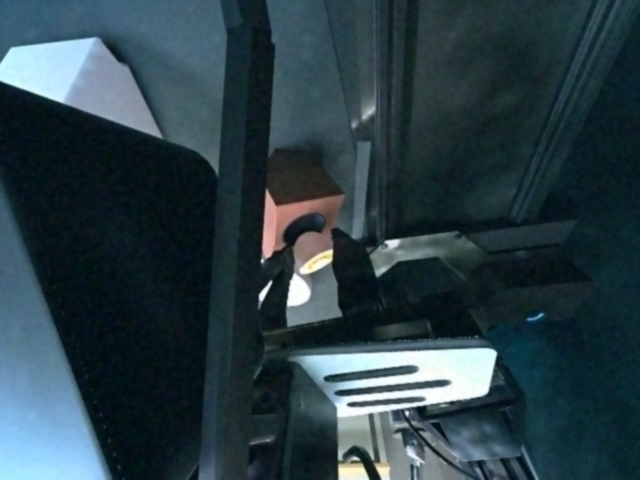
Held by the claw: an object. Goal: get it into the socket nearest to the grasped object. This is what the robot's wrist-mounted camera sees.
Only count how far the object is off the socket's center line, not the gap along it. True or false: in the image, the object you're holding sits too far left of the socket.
True

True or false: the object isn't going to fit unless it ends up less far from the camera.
True

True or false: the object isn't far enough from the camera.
False

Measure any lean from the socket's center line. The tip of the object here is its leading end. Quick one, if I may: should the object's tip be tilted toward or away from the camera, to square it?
Away

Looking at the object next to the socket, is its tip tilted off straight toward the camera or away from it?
Its tip is tilted off toward the camera.
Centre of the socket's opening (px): [304, 231]
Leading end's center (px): [303, 235]
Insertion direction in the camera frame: [-0.46, -0.73, 0.51]
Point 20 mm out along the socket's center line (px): [314, 248]
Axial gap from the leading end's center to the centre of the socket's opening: 0.08 cm
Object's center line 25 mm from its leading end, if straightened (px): [316, 256]
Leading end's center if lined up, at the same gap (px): [304, 231]
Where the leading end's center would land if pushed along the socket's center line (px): [303, 234]
